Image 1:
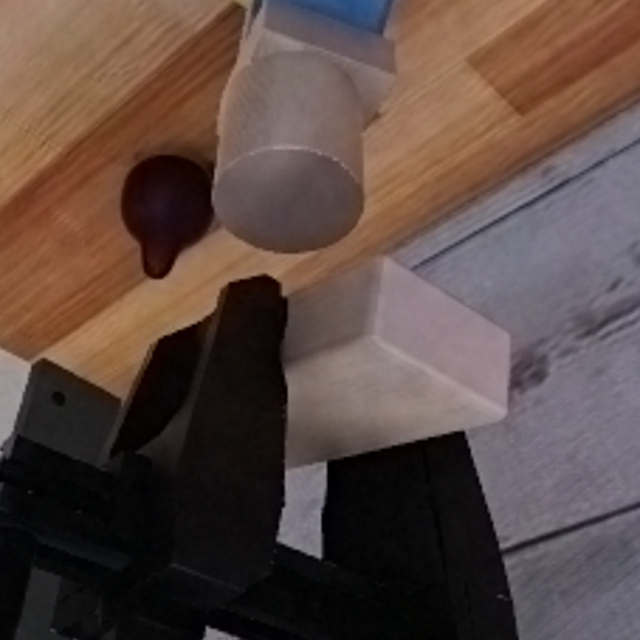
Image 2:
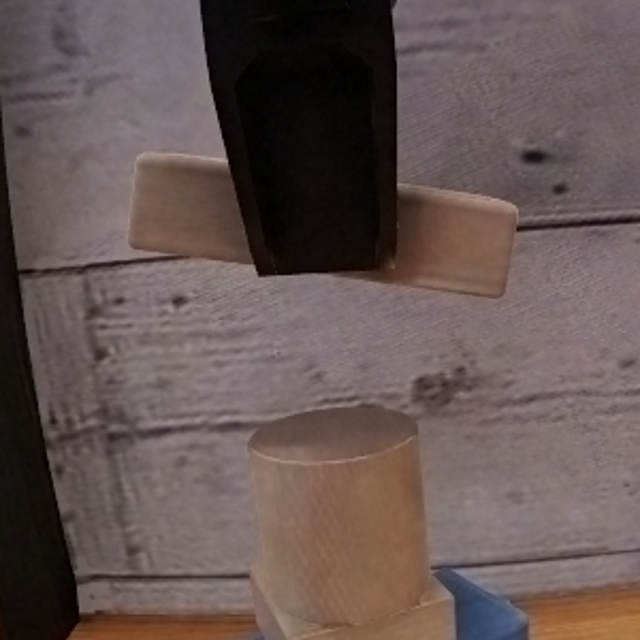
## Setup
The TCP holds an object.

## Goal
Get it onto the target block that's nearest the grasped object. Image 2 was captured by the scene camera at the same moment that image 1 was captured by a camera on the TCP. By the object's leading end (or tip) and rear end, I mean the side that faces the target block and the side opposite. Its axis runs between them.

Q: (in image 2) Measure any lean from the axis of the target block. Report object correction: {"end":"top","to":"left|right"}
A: {"end":"top","to":"left"}
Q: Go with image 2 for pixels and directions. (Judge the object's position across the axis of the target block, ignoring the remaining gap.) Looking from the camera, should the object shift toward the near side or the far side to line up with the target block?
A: Near side
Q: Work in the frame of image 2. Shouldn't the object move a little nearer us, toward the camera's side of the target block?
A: Yes
